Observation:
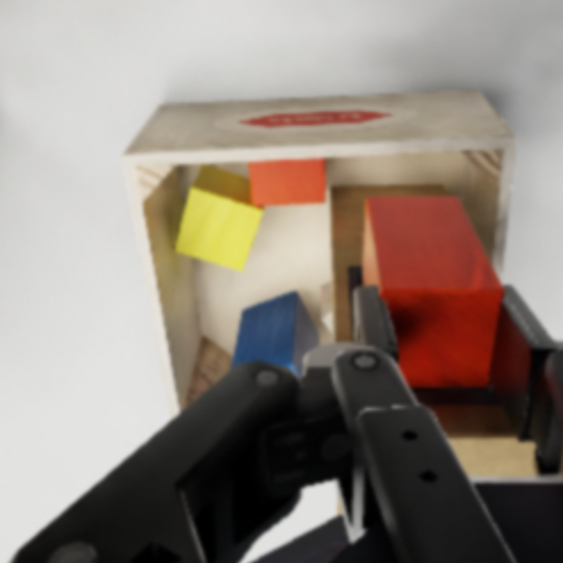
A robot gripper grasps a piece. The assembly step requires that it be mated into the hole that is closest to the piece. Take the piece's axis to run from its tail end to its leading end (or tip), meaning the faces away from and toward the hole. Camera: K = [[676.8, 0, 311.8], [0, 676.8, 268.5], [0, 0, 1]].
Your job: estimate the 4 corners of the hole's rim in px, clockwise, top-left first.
(356, 273), (452, 272), (493, 391), (366, 392)
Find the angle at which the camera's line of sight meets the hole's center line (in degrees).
56
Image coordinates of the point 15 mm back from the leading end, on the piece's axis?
(422, 280)
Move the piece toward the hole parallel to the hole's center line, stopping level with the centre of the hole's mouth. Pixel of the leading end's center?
(417, 328)
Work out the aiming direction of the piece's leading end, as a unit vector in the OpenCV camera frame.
[0.00, 0.88, 0.48]
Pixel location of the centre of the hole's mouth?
(415, 324)
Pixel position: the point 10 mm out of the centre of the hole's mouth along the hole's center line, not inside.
(417, 295)
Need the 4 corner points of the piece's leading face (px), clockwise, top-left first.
(362, 277), (450, 277), (490, 389), (376, 388)
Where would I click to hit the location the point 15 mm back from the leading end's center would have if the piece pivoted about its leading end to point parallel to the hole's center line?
(420, 281)
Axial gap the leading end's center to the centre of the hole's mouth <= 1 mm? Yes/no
Yes
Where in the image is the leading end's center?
(418, 326)
